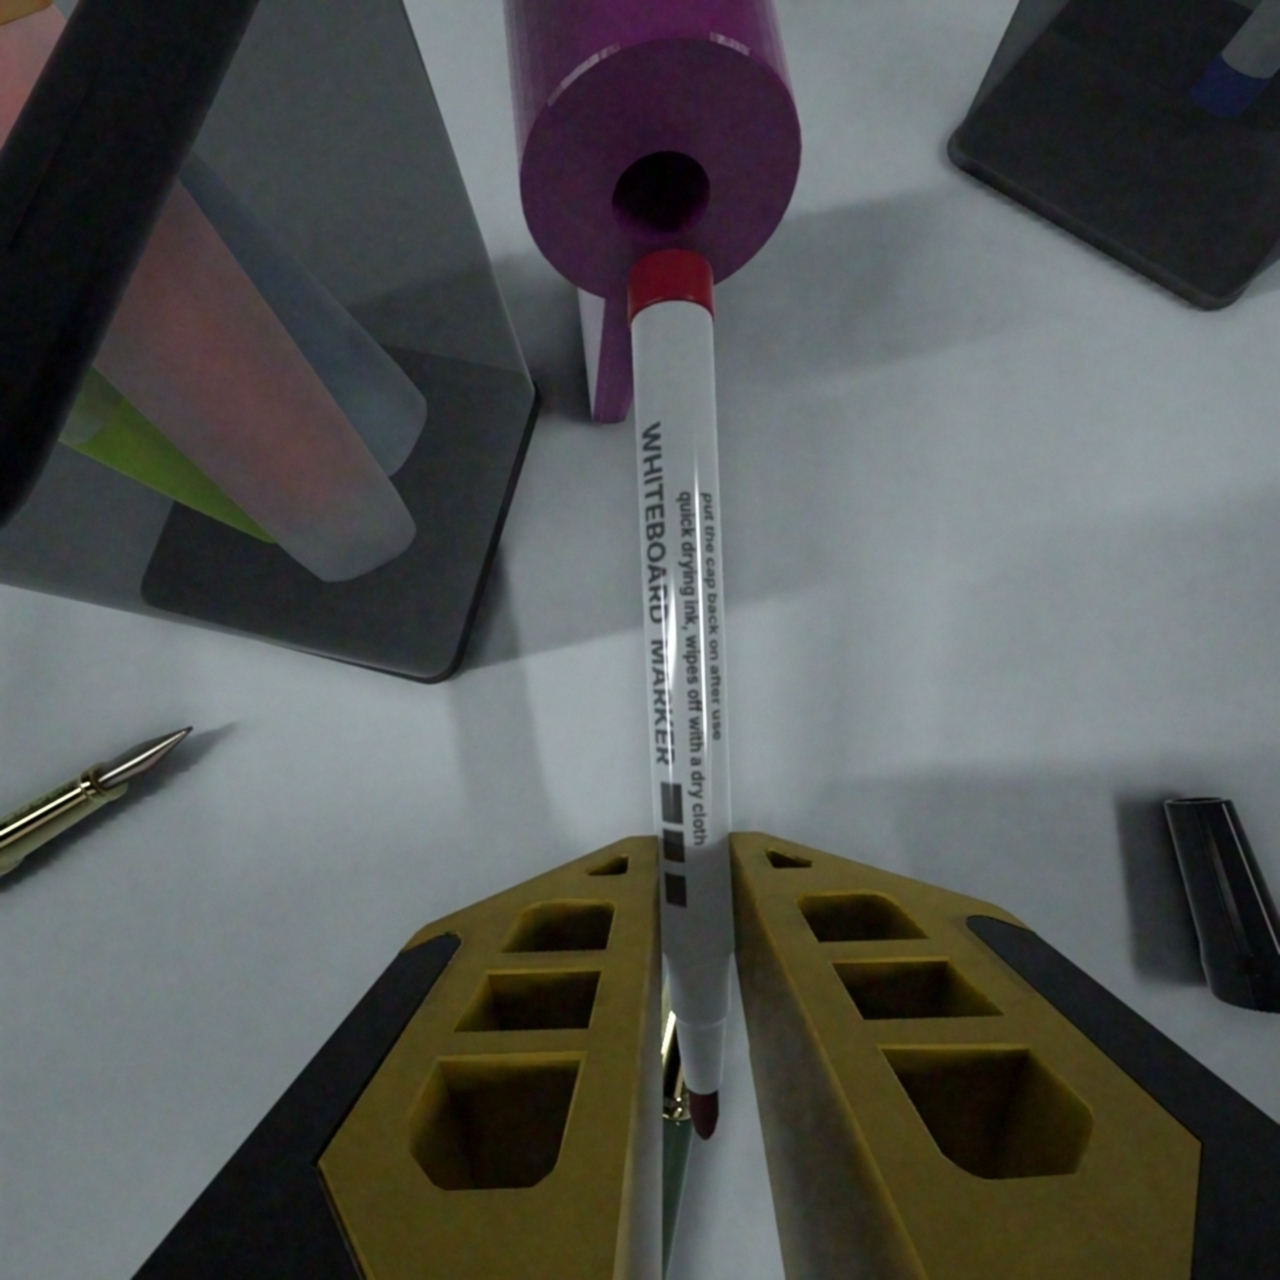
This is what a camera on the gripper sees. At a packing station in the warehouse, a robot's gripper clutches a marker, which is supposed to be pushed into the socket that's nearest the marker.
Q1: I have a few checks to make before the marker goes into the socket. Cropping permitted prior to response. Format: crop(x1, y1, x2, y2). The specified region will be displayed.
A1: crop(330, 0, 980, 650)
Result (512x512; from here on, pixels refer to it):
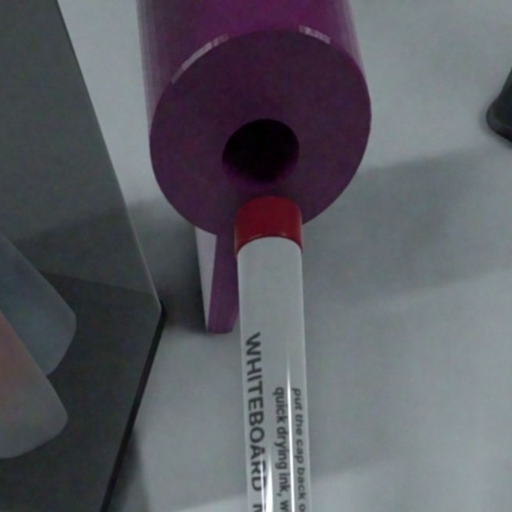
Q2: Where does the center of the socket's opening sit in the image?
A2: (260, 158)
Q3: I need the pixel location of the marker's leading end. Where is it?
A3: (267, 217)
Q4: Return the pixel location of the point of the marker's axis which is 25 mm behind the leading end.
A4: (272, 346)
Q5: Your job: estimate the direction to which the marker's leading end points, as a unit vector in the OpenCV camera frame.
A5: [-0.04, -1.00, 0.01]
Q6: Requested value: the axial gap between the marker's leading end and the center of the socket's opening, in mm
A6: 6.0
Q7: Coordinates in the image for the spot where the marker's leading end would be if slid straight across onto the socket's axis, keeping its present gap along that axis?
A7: (264, 186)
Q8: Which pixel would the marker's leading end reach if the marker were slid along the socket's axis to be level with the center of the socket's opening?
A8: (263, 191)
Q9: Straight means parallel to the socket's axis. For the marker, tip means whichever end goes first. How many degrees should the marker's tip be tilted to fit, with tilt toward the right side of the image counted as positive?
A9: -6°
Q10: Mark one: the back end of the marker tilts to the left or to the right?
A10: left
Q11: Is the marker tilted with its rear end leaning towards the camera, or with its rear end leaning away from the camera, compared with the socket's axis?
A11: away
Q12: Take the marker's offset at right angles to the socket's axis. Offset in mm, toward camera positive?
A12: -7.1 mm
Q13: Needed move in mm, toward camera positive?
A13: 7.1 mm
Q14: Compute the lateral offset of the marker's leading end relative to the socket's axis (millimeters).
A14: 7.1
